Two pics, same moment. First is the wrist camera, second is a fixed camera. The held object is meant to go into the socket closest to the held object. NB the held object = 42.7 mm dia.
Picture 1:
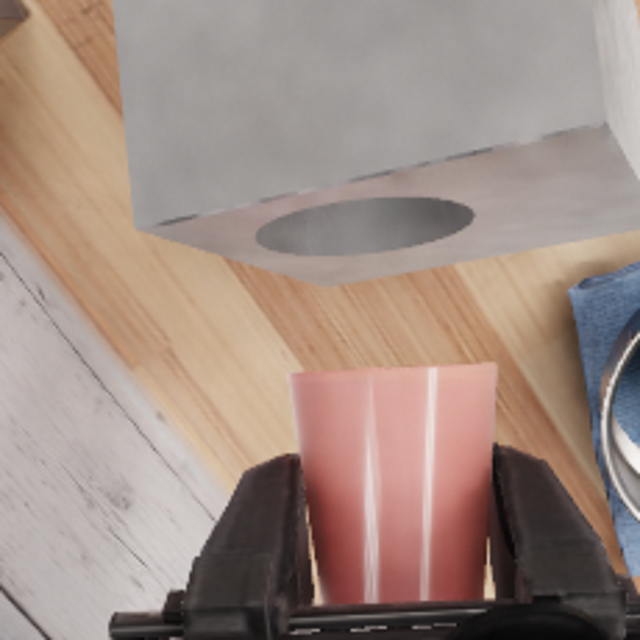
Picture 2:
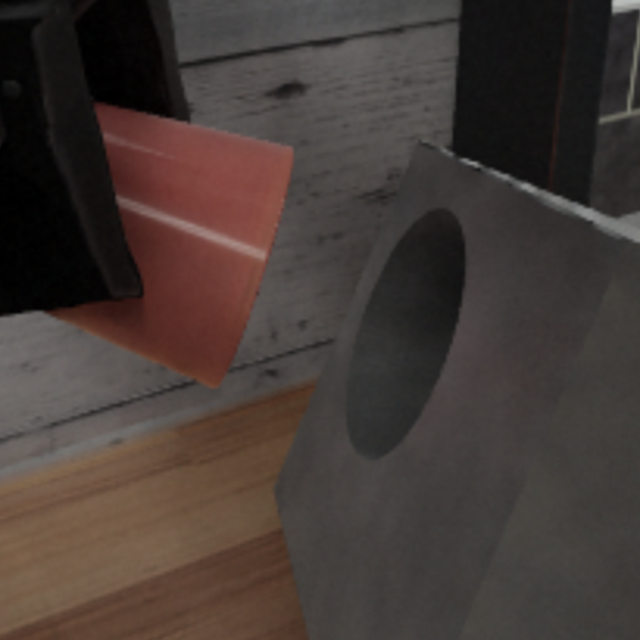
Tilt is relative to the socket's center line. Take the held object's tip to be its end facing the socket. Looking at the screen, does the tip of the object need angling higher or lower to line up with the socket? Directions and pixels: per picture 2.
Lower
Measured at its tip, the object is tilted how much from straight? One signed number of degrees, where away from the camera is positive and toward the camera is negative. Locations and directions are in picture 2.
-6°
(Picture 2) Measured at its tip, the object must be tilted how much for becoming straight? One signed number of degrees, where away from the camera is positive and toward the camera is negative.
+6°
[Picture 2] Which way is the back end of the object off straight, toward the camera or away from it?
Away from the camera, by 6°.
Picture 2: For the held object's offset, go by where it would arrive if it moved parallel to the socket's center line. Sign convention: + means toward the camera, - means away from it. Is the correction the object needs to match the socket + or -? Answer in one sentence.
The correction is -.
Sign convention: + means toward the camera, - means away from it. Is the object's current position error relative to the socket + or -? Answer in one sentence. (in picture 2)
The error is +.
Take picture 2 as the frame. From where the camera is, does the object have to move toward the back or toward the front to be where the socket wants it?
back
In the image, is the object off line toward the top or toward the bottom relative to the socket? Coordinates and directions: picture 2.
Toward the top
